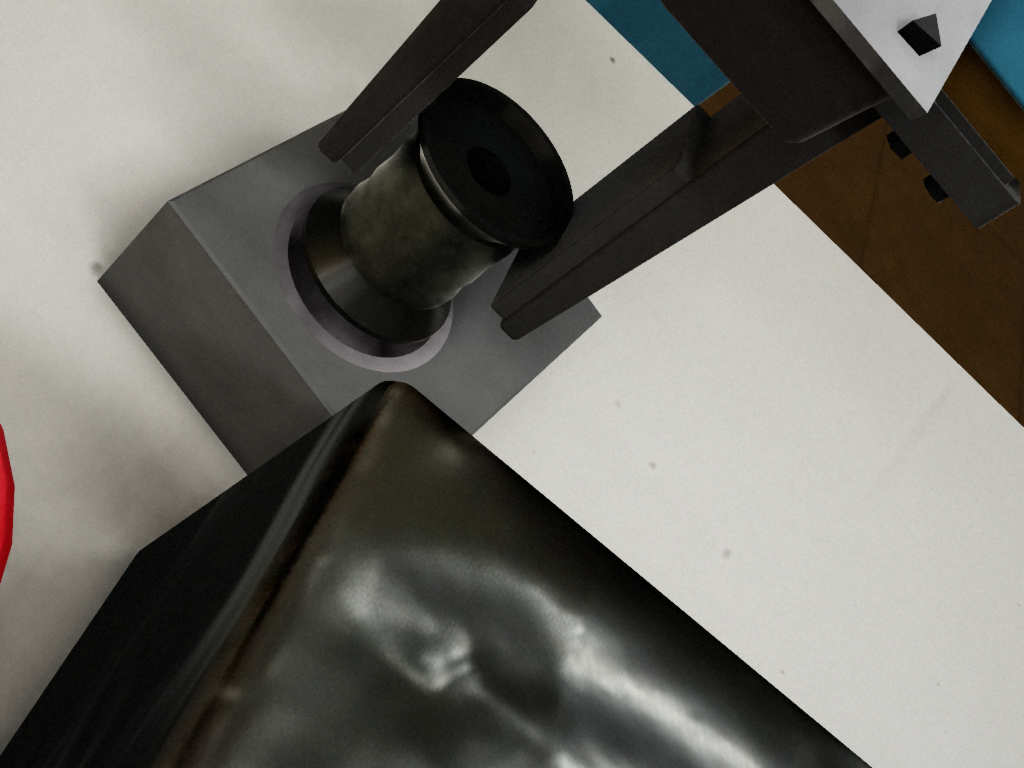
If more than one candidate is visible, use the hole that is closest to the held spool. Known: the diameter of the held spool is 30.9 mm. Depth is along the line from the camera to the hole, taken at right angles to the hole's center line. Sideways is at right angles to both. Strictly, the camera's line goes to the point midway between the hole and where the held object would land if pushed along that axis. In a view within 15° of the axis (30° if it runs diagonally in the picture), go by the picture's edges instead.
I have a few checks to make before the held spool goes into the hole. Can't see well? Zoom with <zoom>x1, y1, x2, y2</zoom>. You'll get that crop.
<zoom>170, 120, 530, 480</zoom>
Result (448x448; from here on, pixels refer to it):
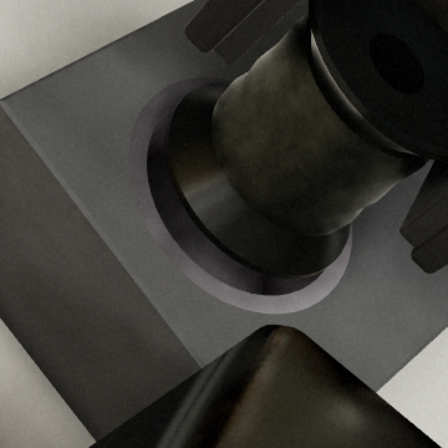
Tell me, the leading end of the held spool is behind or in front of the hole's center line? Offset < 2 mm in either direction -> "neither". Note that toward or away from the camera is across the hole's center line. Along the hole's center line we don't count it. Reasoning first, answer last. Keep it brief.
Leading end at (258, 180), hole at (245, 193)
Gap along the axis ≈ 2.9 mm
Pushed straight in, it lands at (247, 189)
Its miss has a component of 3.7 px away from the viewer
Scale that way ≈ 5.11 px/mm
Offset = 3.7 / 5.11 = 0.7 mm
Answer: neither
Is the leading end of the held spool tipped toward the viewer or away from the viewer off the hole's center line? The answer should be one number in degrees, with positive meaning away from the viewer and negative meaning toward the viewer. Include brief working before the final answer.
If it were straight, the held spool would be seen about 44° from end-on
It's seen about 49° from end-on
Its rear end leans 49 - 44 = 5° away from the viewer, so its leading end points toward the viewer
Answer: -5
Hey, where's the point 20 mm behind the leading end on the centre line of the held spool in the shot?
(345, 107)
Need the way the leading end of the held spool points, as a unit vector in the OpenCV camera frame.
[-0.64, 0.43, 0.64]
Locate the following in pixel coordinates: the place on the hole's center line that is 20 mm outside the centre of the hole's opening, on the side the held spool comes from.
(325, 127)
